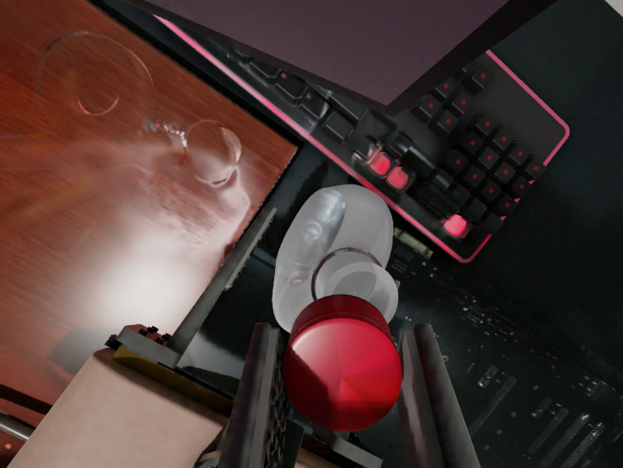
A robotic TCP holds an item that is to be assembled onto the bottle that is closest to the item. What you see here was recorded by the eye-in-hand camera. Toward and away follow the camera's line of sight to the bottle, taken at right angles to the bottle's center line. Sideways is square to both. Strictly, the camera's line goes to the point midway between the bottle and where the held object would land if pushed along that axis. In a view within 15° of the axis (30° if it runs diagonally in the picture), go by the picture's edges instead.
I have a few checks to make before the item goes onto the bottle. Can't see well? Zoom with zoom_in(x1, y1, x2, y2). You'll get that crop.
zoom_in(220, 230, 440, 450)
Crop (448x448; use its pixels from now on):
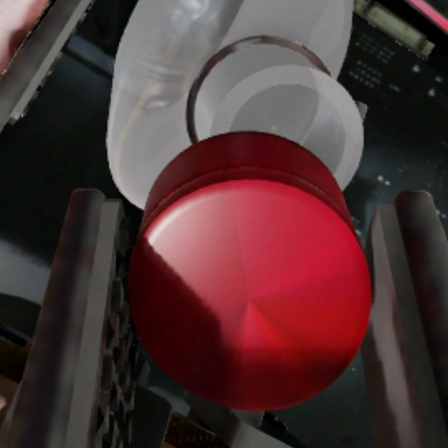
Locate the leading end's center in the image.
(246, 231)
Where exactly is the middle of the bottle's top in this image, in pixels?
(287, 142)
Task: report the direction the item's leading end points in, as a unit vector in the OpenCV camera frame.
[0.07, -0.12, 0.99]
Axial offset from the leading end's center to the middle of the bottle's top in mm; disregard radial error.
8.4 mm
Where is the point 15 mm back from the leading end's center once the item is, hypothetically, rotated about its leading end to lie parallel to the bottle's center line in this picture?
(269, 286)
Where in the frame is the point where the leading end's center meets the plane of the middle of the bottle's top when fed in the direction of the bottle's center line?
(236, 208)
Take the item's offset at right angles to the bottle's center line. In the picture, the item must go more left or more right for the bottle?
More right
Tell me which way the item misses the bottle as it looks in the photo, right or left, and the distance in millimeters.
Left, 12.2 millimeters
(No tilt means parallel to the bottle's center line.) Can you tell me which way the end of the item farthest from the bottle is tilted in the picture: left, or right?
Left
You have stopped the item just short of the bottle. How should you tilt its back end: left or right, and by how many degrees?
Right, 8°
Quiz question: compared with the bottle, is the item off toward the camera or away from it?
Away from it
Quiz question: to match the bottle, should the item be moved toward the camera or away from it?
Toward it
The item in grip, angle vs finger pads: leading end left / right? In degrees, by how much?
Right, 1°
